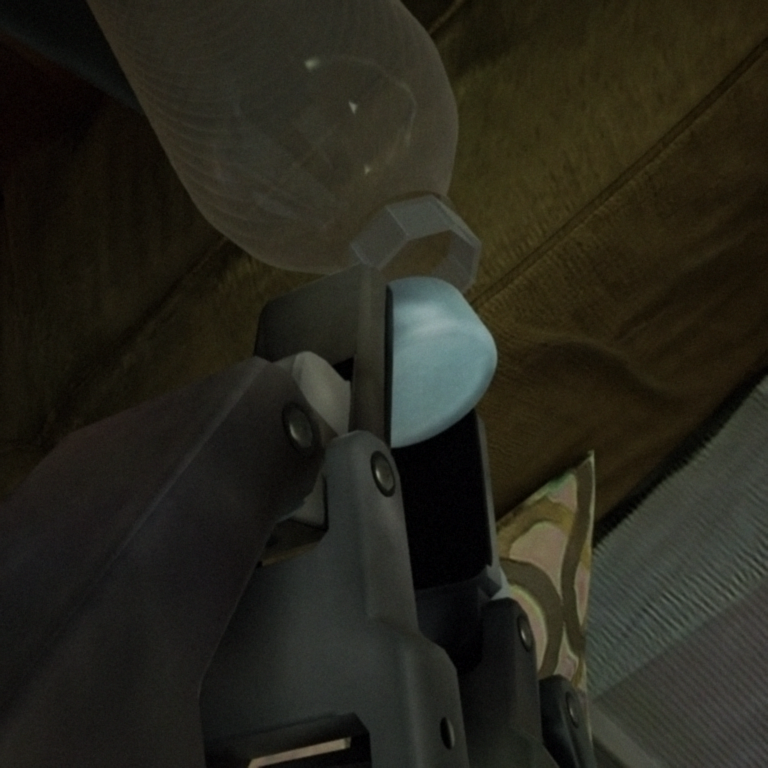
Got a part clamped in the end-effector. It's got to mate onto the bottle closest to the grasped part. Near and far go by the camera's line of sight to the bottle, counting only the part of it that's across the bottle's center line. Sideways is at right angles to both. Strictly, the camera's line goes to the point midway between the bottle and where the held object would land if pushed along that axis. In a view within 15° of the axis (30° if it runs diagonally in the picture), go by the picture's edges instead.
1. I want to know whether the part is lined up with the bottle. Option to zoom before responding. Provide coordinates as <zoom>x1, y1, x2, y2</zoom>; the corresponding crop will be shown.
<zoom>180, 110, 510, 440</zoom>
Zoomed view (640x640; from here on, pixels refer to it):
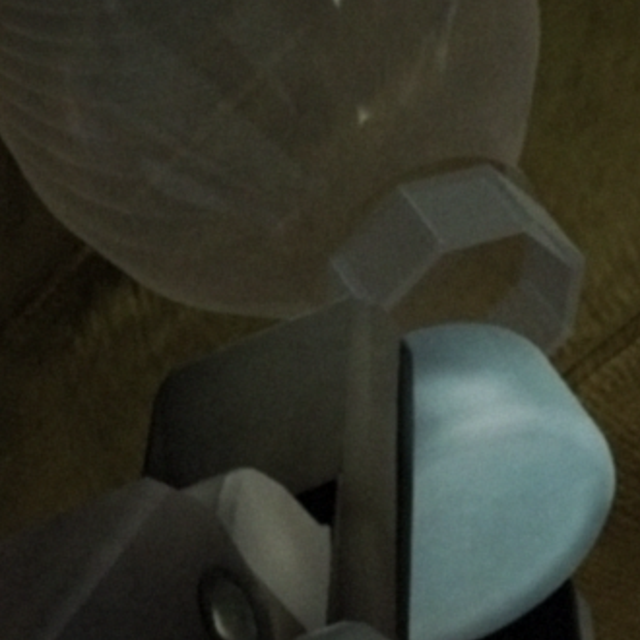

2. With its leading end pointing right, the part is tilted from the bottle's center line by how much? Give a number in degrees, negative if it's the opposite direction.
1

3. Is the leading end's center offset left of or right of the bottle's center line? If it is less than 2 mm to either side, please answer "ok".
left
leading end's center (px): (410, 450)
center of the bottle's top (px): (475, 327)
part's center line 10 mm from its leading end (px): (457, 525)
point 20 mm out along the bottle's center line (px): (576, 466)
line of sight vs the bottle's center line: 49°
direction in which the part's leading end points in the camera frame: [-0.41, -0.69, 0.60]
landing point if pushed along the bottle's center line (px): (370, 388)
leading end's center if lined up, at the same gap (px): (519, 387)
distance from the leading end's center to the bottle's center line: 11.6 mm
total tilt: 1°
